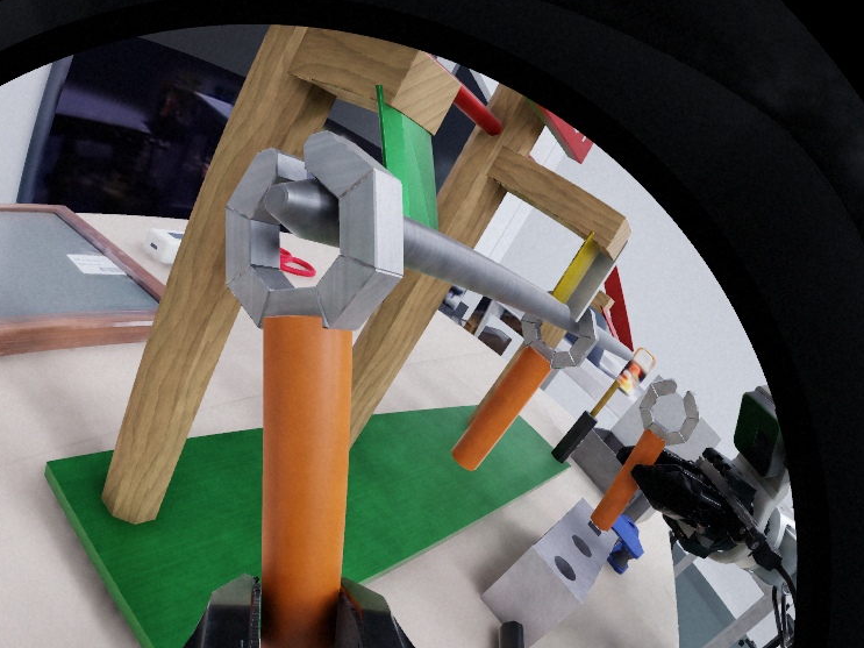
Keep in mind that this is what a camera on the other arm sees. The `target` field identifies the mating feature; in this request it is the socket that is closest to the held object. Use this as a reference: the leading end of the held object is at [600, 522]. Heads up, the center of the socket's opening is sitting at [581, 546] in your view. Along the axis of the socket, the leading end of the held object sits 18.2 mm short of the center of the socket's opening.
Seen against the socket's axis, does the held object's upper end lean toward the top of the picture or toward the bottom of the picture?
Up

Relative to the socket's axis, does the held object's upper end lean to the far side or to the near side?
Near side

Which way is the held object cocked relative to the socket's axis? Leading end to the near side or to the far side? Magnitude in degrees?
9.7° to the far side

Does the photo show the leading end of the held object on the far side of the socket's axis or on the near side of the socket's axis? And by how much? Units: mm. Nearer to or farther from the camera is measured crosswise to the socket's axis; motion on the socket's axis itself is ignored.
Can't tell exactly from this view: probably between 4.0 mm to the near side and 6.0 mm to the far side. A closer look or another angle would help.
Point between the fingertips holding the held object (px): [626, 462]
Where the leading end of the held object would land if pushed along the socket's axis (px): [581, 541]
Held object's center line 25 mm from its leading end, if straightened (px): [626, 495]
